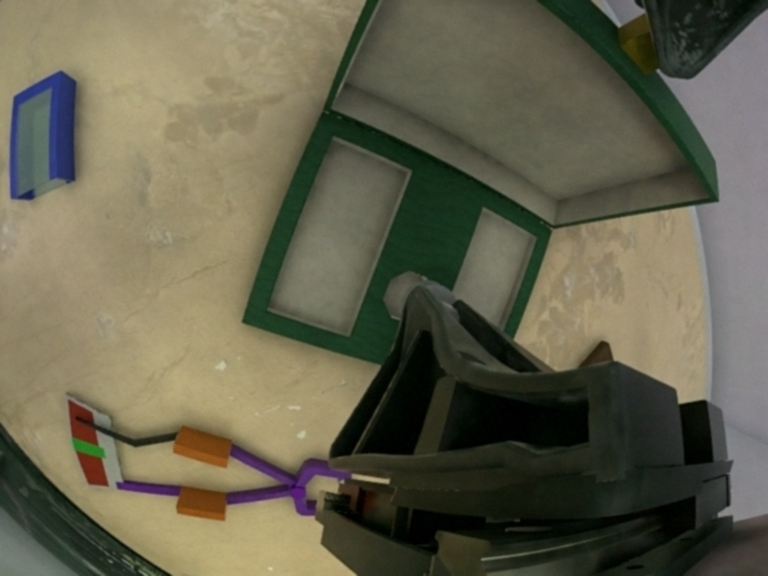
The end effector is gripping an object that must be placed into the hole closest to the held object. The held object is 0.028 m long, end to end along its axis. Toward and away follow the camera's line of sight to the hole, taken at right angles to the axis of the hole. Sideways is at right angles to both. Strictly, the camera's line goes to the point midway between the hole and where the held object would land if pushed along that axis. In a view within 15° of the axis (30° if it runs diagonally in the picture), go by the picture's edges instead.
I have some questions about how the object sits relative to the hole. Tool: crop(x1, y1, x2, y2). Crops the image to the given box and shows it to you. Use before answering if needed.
crop(340, 230, 470, 360)
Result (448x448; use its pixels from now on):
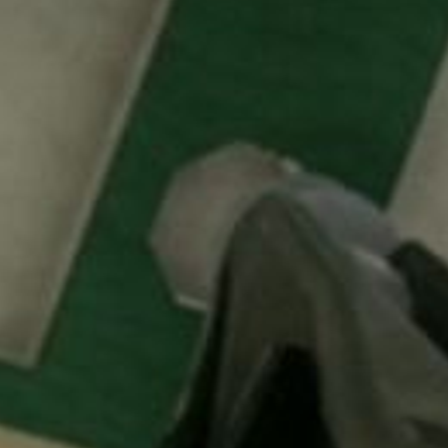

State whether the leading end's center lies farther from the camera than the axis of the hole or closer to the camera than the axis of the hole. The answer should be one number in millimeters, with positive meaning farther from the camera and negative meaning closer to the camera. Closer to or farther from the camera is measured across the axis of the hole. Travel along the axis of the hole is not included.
-3.9

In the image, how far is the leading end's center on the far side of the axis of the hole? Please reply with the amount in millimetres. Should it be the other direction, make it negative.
-3.9

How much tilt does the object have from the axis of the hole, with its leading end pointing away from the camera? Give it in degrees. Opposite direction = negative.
2

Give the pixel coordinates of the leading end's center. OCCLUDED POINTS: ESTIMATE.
(290, 260)

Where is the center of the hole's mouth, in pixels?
(240, 233)

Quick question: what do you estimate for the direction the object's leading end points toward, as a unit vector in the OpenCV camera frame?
[-0.20, -0.22, 0.96]

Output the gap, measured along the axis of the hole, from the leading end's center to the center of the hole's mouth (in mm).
30.8 mm

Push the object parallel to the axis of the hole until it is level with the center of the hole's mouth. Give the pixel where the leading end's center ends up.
(221, 222)

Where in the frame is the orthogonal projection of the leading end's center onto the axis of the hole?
(312, 272)
